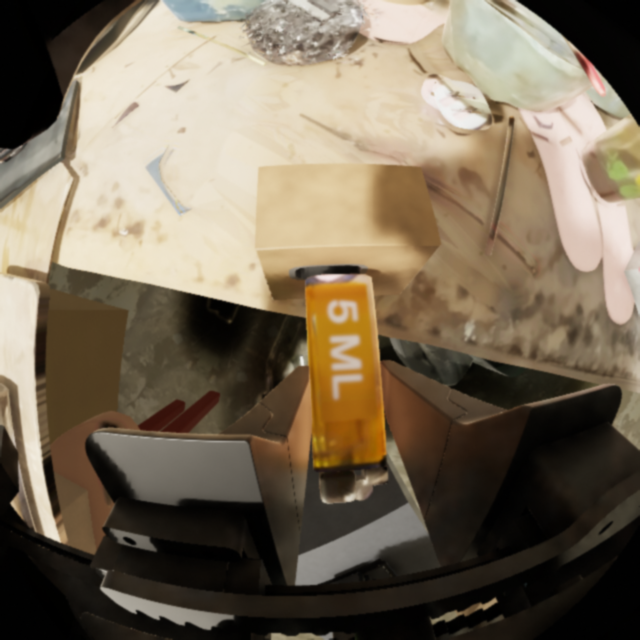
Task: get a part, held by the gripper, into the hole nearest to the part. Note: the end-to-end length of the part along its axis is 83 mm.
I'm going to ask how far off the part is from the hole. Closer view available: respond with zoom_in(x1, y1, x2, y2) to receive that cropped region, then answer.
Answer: zoom_in(180, 160, 540, 520)
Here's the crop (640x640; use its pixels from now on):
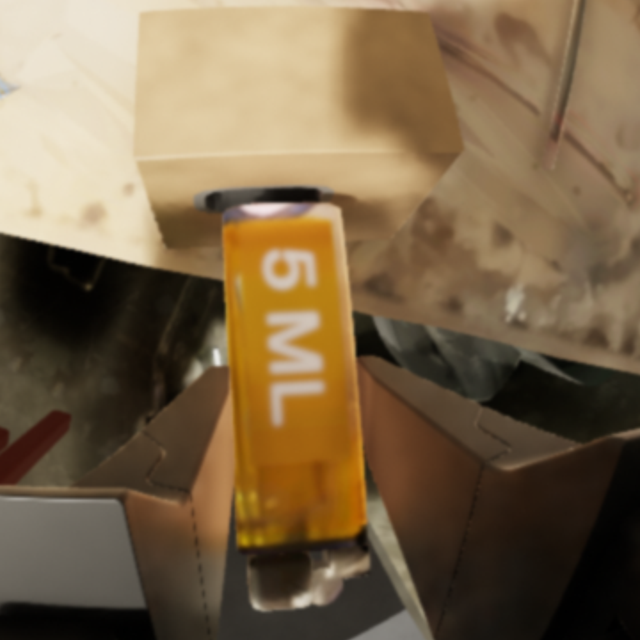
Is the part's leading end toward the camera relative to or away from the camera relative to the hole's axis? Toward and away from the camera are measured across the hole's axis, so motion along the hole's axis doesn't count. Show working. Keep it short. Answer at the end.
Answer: Leading end at (281, 211), hole at (263, 199)
Gap along the axis ≈ 5.8 mm
Pushed straight in, it lands at (279, 187)
Its miss has a component of 10.4 px toward the camera
Scale that way ≈ 1.71 px/mm
Offset = 10.4 / 1.71 = 6.1 mm
Answer: Toward
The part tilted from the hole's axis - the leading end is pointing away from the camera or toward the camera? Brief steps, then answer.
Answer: If it were straight, the part would be seen about 69° from end-on
It's seen about 67° from end-on
Its tail end leans 69 - 67 = 2° toward the camera, so its leading end points away from the camera
Answer: Away
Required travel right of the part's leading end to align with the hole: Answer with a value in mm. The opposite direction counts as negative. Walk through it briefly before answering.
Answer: Leading end at (281, 211), hole at (263, 199)
Gap along the axis ≈ 5.8 mm
Pushed straight in, it lands at (279, 187)
Its miss has a component of 16.3 px right
Scale that way ≈ 4.37 px/mm
Offset = 16.3 / 4.37 = 3.7 mm
Answer: -3.7
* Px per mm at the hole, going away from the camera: 1.6
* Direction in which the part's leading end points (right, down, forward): [-0.05, -0.96, 0.27]
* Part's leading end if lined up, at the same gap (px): (265, 222)
